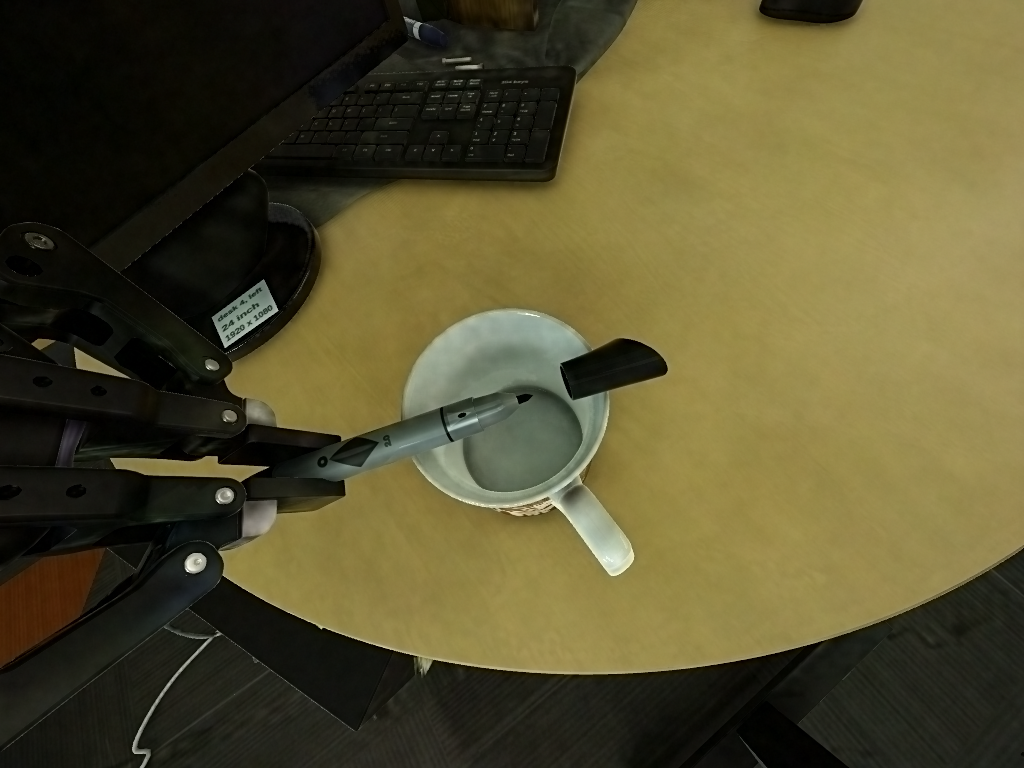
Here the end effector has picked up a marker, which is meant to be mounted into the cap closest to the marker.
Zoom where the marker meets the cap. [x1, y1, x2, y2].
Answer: [460, 300, 610, 450]
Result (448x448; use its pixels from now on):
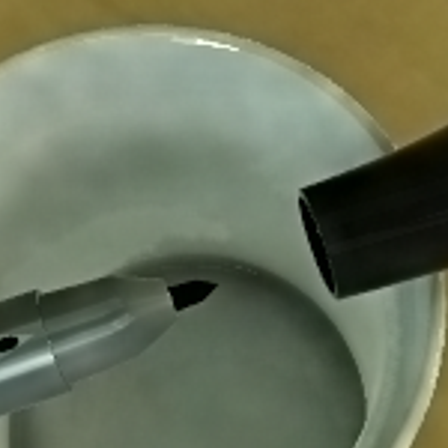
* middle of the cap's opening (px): [317, 245]
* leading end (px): [219, 283]
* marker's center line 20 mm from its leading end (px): [82, 330]
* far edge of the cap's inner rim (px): [311, 247]
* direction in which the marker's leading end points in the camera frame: [0.95, -0.32, 0.00]
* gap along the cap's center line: 14.2 mm
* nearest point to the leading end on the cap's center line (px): [218, 277]
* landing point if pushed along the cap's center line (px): [318, 252]
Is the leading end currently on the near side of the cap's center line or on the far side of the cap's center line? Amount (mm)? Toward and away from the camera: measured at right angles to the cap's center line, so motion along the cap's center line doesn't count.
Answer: Hard to tell from this view: probably between 6.0 mm to the near side and 8.0 mm to the far side. I'd look again from closer, or from another side.
